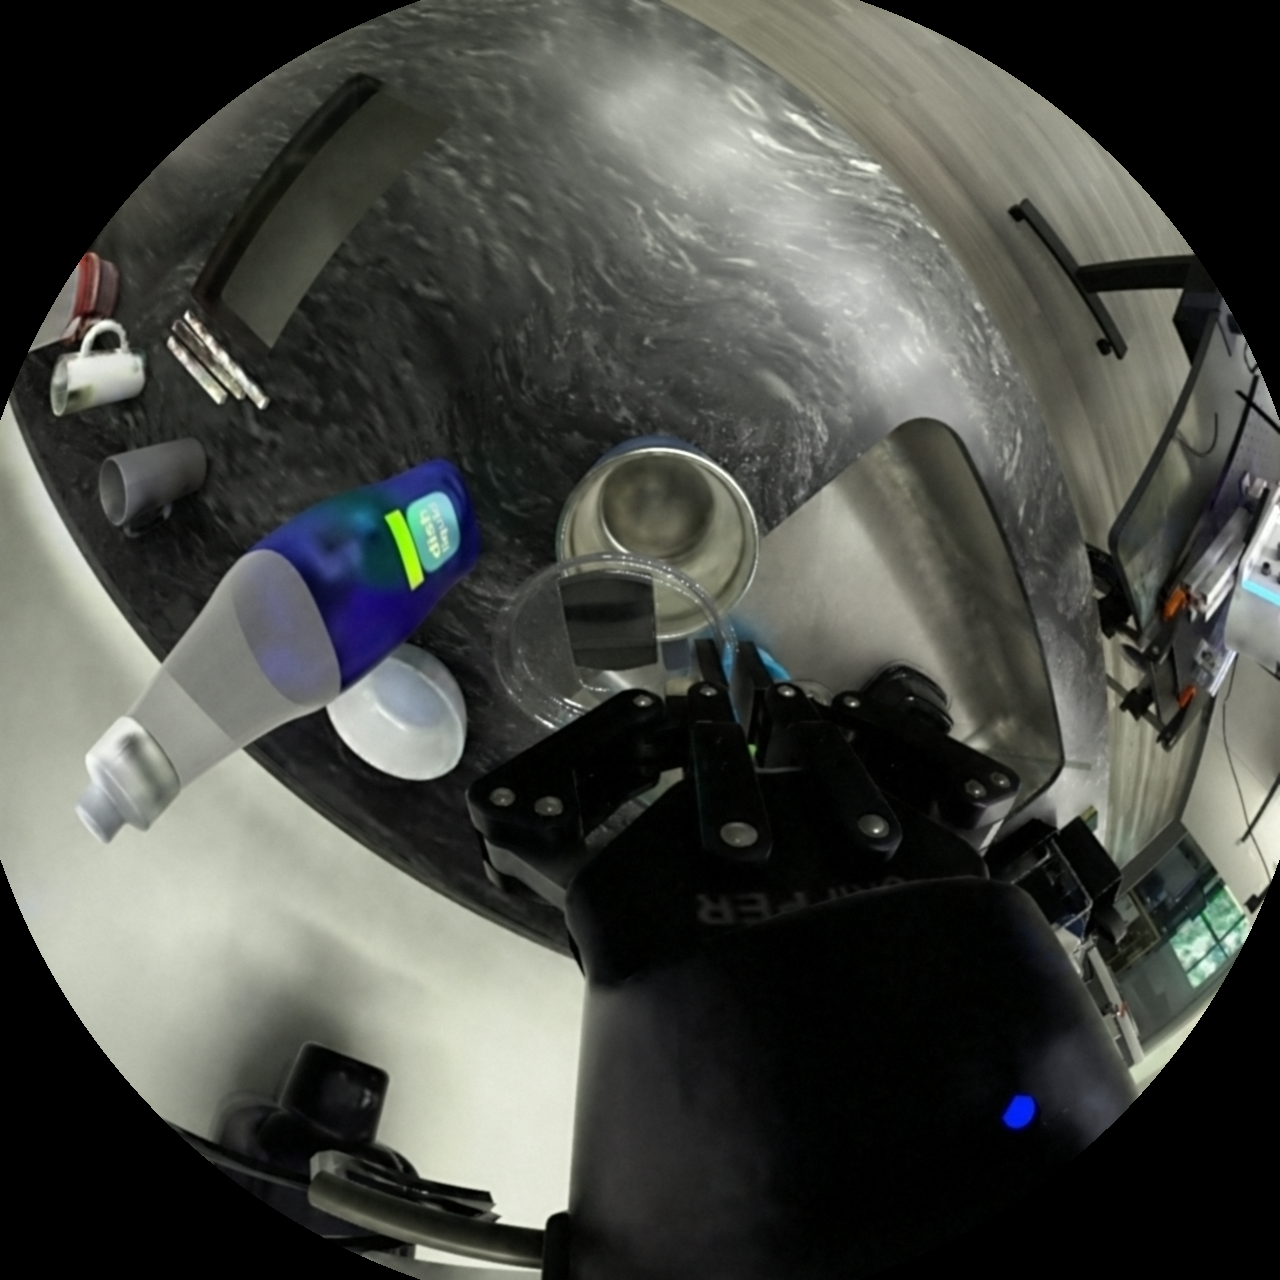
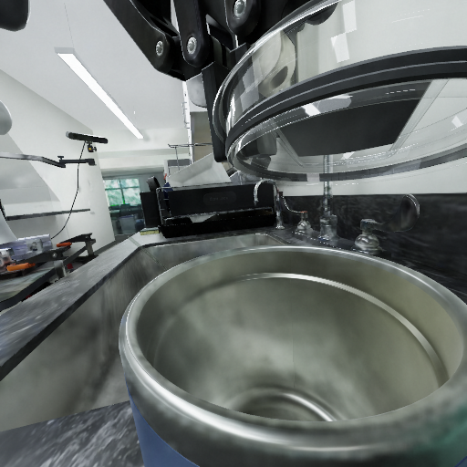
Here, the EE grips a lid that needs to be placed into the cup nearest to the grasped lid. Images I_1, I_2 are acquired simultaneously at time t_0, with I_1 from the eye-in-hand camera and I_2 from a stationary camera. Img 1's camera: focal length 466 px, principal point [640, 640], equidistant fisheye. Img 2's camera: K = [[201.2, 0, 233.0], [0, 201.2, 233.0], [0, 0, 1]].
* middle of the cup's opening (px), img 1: [658, 550]
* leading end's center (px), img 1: [616, 642]
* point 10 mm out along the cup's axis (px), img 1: [659, 557]
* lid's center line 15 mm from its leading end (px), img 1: [613, 667]
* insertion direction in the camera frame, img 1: [0.01, -0.47, 0.88]
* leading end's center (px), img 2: [340, 165]
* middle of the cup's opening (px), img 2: [272, 279]
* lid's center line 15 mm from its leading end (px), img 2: [342, 121]
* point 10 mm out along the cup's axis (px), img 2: [271, 249]
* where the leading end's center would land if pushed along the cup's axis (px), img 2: [339, 259]
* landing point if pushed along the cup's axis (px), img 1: [620, 605]
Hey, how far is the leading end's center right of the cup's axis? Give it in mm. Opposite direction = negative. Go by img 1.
-15.7
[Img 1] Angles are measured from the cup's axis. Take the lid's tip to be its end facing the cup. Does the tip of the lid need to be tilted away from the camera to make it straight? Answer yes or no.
yes
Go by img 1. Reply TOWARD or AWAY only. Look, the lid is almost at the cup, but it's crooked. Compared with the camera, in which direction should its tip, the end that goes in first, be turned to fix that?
AWAY
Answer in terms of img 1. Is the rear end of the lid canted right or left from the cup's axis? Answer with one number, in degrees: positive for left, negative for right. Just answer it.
0.4
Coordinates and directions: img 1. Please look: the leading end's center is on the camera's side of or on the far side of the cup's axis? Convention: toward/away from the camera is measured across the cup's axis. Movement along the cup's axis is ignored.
far side
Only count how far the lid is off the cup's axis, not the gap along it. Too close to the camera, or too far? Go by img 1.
Too far.
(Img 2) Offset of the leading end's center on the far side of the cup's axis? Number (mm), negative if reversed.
21.5
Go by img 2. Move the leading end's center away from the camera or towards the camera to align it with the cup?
towards
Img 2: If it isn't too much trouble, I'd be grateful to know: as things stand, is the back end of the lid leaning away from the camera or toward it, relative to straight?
Away
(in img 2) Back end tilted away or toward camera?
away
